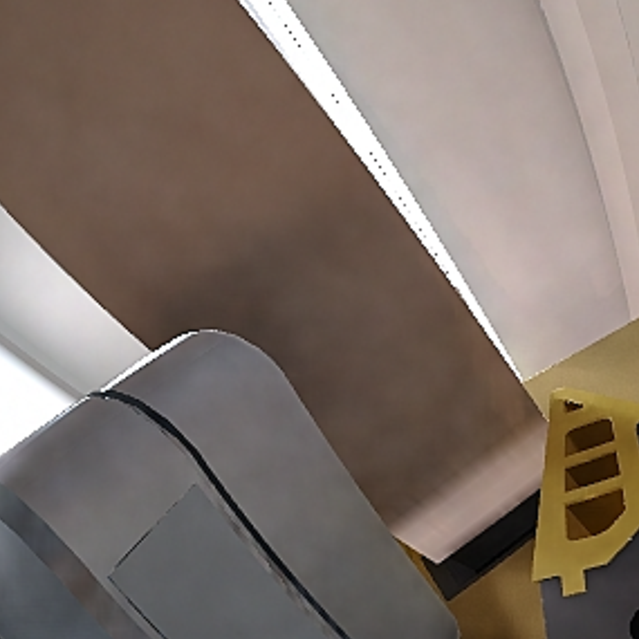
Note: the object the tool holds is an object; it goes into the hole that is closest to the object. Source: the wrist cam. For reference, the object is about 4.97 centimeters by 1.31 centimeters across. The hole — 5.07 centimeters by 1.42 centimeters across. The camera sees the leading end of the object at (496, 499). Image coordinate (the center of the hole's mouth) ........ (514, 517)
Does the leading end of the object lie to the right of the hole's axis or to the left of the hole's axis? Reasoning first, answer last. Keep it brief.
Leading end at (496, 499), hole at (514, 517)
Gap along the axis ≈ 3.9 mm
Pushed straight in, it lands at (500, 503)
Its miss has a component of 13.7 px to the left
Scale that way ≈ 3.26 px/mm
Offset = 13.7 / 3.26 = 4.2 mm
Final answer: left
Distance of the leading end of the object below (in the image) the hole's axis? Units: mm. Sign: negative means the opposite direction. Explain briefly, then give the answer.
Leading end at (496, 499), hole at (514, 517)
Gap along the axis ≈ 3.9 mm
Pushed straight in, it lands at (500, 503)
Its miss has a component of 16.0 px toward the top of the picture
Scale that way ≈ 3.17 px/mm
Offset = 16.0 / 3.17 = 5.0 mm
Final answer: -5.0
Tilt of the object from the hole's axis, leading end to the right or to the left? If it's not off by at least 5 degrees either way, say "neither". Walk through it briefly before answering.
Leading end at (496, 499)
50 mm back along its center line: (399, 404)
If it were straight, that would be at (419, 427)
The difference has a component of 24.3 px to the left
At about 4.17 px/mm, that's 24.3 / 4.17 = 5.8 mm
Its tail end leans asin(5.8 / 50) = 7° that way, so its leading end points to the right
Final answer: right
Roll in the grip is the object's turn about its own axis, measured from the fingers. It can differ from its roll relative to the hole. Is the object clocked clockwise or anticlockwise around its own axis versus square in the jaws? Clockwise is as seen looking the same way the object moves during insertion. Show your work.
Across its leading end, its midline runs from (430, 548) to (563, 447)
Square in the fingers, that would run from (424, 519) to (576, 475)
So it's rolled about 26° anticlockwise
Final answer: anticlockwise
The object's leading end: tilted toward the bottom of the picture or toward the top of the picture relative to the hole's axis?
down
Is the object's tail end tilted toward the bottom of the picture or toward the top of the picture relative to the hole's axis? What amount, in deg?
up, 9 degrees
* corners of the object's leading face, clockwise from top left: (422, 532), (551, 434), (575, 461), (437, 564)
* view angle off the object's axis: 37 degrees
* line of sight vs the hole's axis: 23 degrees
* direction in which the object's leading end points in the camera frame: [0.51, 0.61, 0.61]
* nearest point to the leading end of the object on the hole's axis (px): (510, 513)
